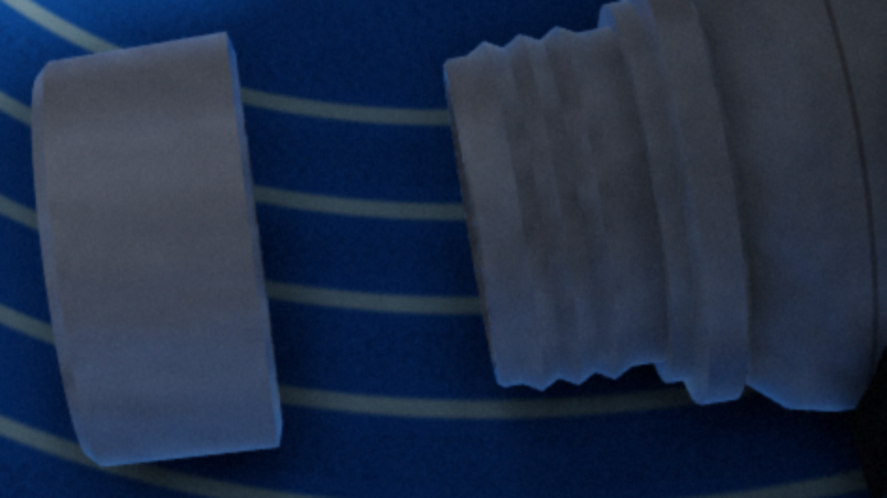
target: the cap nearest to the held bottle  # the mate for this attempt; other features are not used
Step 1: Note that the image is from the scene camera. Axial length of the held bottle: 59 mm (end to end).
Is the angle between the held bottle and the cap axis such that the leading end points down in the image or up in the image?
down
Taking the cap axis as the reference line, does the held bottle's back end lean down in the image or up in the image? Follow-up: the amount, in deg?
up, 2.7°
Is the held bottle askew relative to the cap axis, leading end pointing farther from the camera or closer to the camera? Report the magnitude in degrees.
farther, 4.4°
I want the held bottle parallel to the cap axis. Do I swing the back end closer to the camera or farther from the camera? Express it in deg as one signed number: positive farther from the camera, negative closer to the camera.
4.4
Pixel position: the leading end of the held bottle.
[470, 224]
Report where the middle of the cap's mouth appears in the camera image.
[258, 240]
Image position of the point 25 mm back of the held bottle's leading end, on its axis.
[824, 159]
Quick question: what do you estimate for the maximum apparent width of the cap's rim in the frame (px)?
361 px
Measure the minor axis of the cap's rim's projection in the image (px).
6 px
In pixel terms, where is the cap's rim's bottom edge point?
[280, 419]
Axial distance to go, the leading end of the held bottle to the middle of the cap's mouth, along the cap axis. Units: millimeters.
15.8 mm
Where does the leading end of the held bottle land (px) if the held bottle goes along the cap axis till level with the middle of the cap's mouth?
[260, 253]
